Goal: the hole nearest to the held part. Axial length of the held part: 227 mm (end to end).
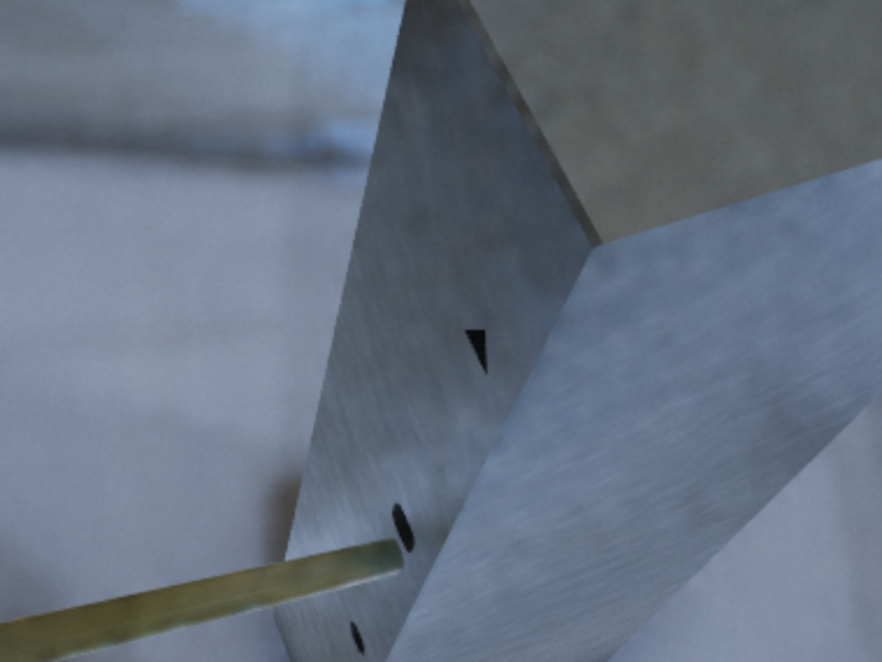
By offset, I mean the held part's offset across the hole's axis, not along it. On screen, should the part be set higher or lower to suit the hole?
higher
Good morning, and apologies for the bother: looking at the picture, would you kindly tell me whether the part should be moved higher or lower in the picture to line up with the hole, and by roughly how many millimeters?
Higher, by 3 mm
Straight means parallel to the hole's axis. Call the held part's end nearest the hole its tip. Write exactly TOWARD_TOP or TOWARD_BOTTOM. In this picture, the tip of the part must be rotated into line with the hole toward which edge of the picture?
TOWARD_TOP
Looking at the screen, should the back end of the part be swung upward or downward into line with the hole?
downward
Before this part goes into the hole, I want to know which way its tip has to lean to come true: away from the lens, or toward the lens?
Toward the lens
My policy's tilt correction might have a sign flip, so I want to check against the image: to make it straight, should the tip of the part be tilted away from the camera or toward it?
The tip should be tilted toward the camera.
